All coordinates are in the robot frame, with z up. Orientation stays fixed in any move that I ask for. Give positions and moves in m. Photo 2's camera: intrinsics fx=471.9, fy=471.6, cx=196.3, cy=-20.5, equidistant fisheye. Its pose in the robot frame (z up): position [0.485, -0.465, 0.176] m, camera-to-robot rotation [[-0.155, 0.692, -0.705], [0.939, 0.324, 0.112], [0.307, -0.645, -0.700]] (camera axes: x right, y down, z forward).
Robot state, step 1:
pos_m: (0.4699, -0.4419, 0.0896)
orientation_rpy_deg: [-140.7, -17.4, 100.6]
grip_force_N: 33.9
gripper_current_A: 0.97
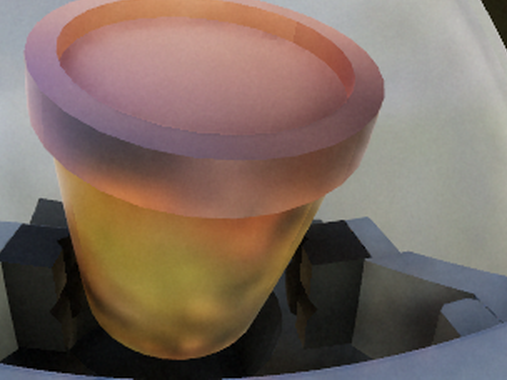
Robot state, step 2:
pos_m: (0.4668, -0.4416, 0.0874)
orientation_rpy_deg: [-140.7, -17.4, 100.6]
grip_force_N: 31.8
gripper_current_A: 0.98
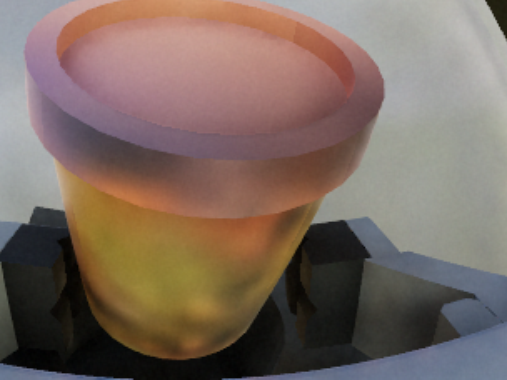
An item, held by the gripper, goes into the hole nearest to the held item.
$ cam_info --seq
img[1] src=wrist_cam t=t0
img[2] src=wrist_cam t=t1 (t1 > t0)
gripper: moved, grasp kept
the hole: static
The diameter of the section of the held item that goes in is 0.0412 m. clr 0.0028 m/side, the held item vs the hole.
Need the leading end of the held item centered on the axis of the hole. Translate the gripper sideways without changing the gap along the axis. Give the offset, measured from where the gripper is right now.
(0.0034, -0.0004, 0.0024)
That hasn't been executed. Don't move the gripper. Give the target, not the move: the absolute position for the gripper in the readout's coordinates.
(0.4668, -0.4416, 0.0874)
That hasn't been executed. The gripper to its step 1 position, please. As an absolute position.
(0.4699, -0.4419, 0.0896)
